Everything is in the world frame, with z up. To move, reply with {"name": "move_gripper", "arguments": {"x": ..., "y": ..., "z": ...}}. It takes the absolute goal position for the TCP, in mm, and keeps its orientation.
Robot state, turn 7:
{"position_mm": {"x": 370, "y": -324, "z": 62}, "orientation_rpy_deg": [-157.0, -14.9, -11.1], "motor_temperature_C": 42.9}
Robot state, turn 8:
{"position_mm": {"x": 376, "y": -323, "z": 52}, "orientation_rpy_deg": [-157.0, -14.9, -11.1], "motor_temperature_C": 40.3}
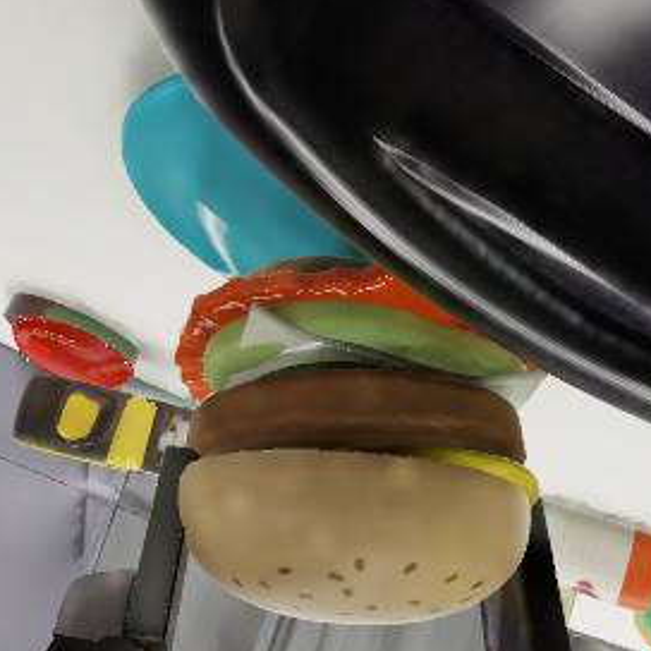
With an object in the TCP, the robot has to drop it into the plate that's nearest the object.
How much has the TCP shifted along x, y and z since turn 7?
{"x": 6, "y": 1, "z": -10}
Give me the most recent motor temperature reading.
40.3 C
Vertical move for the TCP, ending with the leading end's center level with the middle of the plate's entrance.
{"name": "move_gripper", "arguments": {"x": 376, "y": -323, "z": 44}}
